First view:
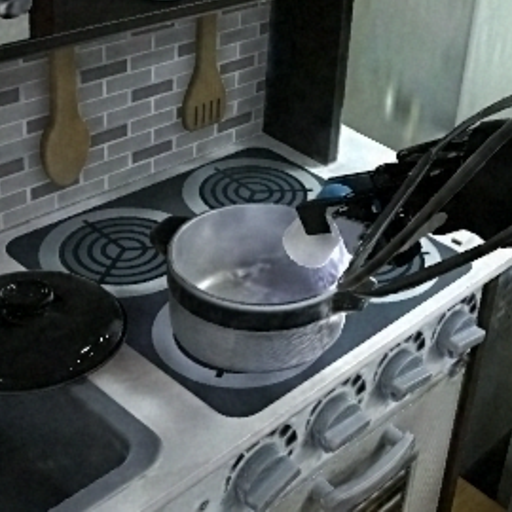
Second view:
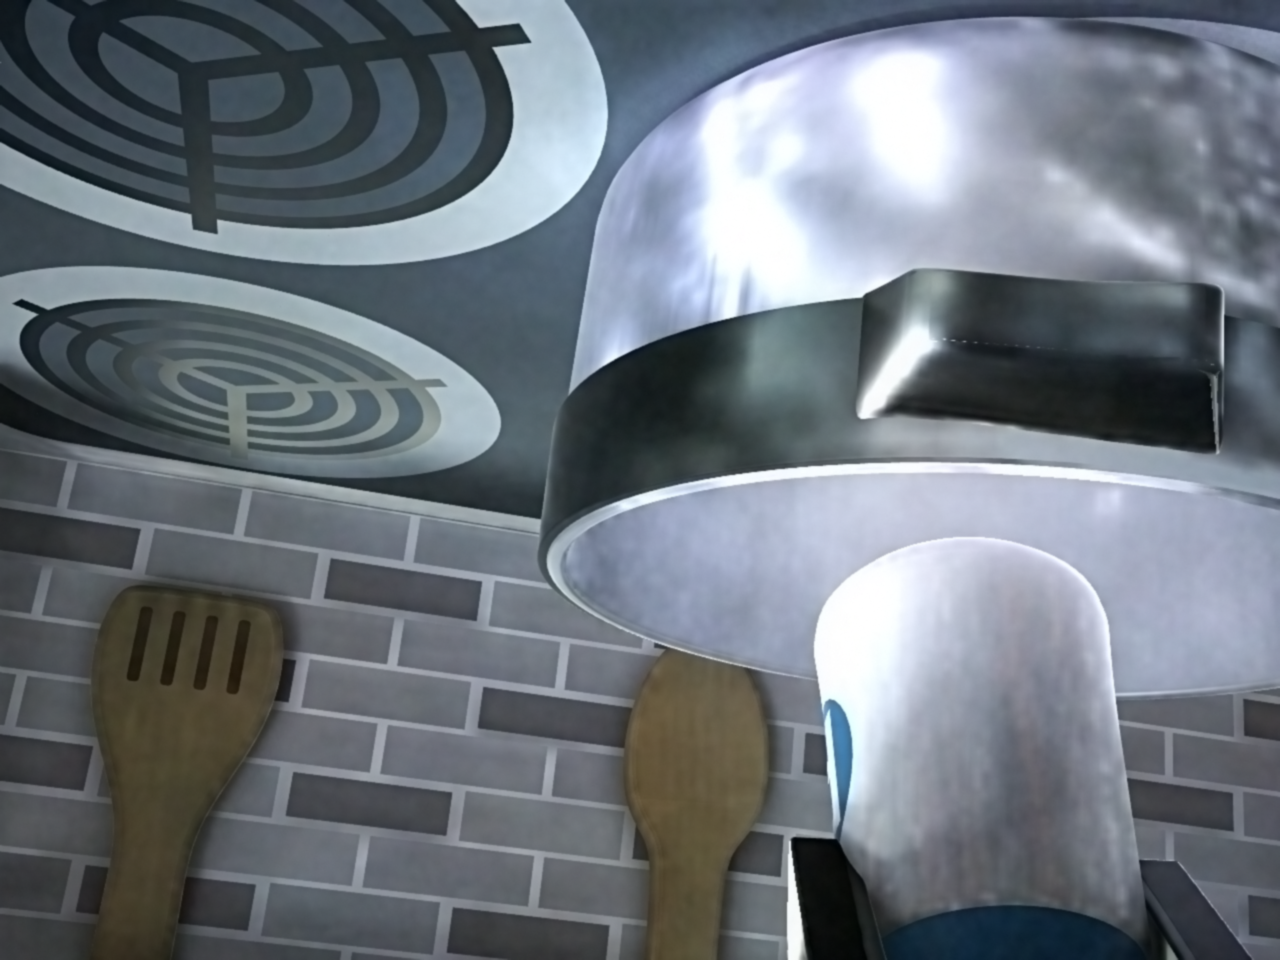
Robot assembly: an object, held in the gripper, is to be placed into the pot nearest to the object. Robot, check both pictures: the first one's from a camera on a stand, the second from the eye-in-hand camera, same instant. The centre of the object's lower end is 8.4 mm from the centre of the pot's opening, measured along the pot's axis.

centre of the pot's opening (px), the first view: [263, 250]
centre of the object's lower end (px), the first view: [305, 248]
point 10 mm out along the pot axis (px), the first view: [263, 237]
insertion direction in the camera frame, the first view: [-0.15, 0.88, 0.46]
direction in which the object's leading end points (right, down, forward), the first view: [-0.52, 0.63, 0.57]
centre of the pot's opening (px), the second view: [974, 613]
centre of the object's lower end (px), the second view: [956, 621]
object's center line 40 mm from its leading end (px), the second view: [993, 923]
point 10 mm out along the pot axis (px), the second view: [972, 683]
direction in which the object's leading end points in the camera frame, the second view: [0.05, -0.71, 0.71]
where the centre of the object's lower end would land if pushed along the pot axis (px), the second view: [958, 554]
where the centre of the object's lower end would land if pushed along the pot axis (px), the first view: [304, 258]

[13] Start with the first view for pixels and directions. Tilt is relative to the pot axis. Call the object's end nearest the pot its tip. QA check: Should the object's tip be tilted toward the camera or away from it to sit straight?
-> The tip should be tilted 16.2° toward the camera.

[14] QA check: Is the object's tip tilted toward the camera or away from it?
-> The tip is tilted 16.2° away from the camera.

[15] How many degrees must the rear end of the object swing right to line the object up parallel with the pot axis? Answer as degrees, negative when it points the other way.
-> -21.3

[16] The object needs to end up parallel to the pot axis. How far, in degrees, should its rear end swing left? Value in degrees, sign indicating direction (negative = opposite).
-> 21.3

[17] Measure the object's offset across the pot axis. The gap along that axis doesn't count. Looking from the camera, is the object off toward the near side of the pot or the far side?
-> Near side

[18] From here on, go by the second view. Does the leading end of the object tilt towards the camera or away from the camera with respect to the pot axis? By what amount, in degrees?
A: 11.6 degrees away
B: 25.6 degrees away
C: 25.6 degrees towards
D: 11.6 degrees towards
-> B

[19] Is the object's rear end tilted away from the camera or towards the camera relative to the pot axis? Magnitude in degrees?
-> towards, 25.6 degrees
